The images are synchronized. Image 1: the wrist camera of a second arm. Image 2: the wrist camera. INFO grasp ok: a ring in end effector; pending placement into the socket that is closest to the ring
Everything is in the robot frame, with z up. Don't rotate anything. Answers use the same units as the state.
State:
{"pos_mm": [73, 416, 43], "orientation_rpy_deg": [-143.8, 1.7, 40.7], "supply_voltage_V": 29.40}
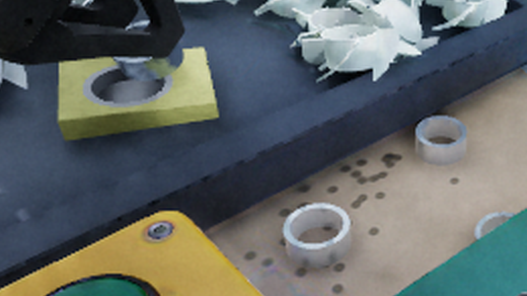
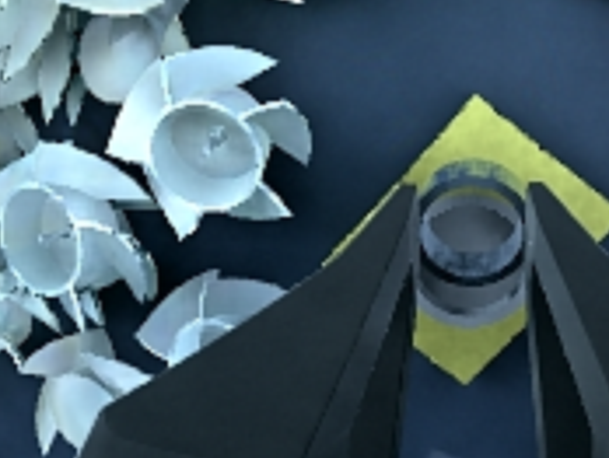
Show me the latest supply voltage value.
29.40 V
